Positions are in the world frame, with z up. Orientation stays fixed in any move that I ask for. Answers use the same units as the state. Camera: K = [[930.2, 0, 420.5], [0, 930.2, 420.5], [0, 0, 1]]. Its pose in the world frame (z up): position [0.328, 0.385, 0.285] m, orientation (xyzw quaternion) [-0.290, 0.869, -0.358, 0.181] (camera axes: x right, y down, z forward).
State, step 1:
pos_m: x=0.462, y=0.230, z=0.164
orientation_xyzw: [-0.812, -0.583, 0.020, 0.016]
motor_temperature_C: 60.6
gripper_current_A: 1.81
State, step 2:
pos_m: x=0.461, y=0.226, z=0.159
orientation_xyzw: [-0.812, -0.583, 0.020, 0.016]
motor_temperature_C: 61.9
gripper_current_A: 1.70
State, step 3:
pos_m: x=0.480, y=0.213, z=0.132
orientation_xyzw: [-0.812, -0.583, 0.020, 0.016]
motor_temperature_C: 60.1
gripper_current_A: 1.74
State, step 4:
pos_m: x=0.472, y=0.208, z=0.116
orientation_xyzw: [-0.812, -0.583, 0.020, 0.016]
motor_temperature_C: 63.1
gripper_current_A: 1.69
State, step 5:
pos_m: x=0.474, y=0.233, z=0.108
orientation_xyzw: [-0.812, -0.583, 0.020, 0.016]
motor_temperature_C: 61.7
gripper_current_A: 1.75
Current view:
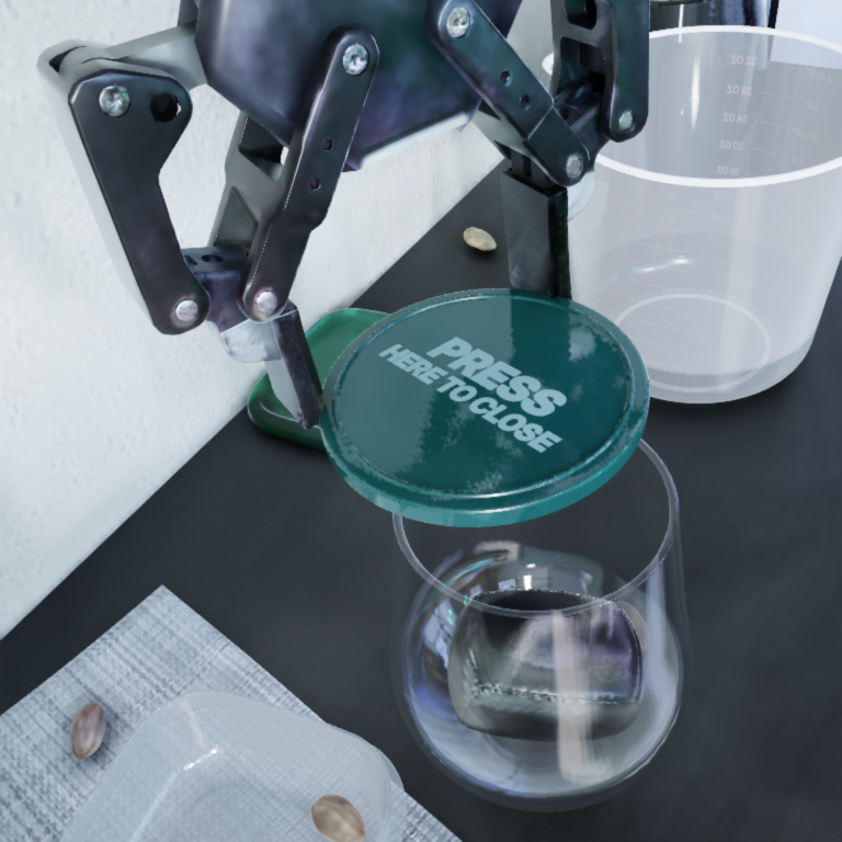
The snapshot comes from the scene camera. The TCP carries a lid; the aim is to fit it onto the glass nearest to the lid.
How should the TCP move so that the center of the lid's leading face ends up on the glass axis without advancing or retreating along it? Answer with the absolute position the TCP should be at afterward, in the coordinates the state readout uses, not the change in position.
x=0.447, y=0.248, z=0.108
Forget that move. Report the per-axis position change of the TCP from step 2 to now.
x=0.013, y=0.007, z=-0.051
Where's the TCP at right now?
x=0.474, y=0.233, z=0.108
